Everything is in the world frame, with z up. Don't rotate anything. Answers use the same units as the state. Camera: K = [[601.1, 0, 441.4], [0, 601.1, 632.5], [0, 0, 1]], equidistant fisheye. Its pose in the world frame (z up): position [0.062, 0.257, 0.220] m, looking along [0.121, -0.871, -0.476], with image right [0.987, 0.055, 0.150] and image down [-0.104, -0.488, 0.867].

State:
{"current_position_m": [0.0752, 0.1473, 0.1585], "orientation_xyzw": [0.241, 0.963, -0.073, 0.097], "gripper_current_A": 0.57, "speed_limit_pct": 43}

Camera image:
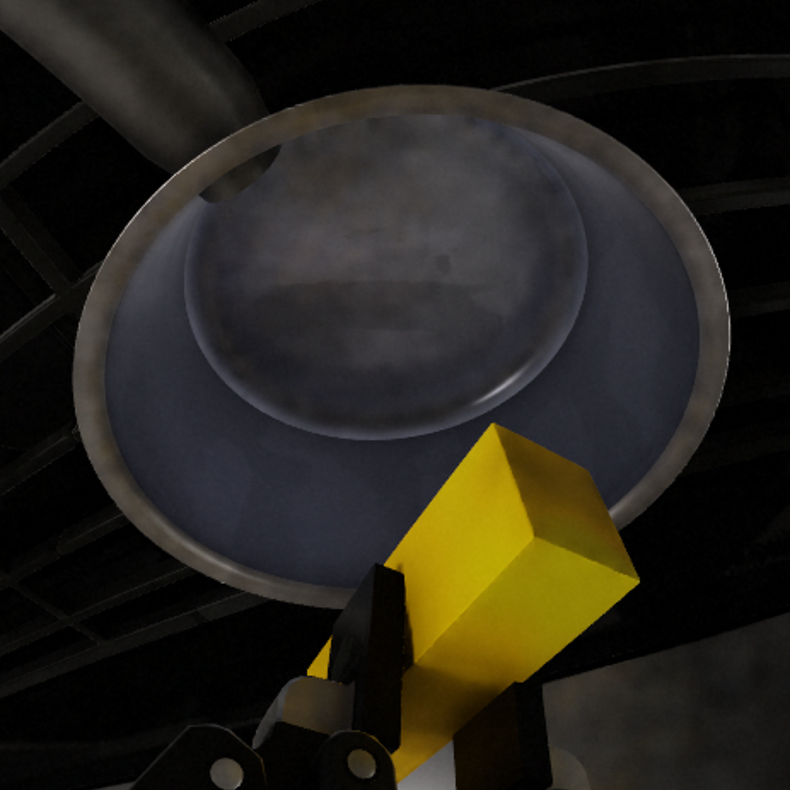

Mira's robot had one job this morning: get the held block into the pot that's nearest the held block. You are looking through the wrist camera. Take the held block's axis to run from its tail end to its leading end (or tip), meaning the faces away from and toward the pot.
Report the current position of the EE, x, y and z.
[0.0752, 0.1473, 0.1585]
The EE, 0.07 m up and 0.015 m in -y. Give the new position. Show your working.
Now at [0.0752, 0.1473, 0.1585]
Move by [0.0000, -0.0150, 0.0700]
x: 0.0752 + 0.0000 = 0.0752
y: 0.1473 - 0.0150 = 0.1323
z: 0.1585 + 0.0700 = 0.2285
Answer: [0.0752, 0.1323, 0.2285]
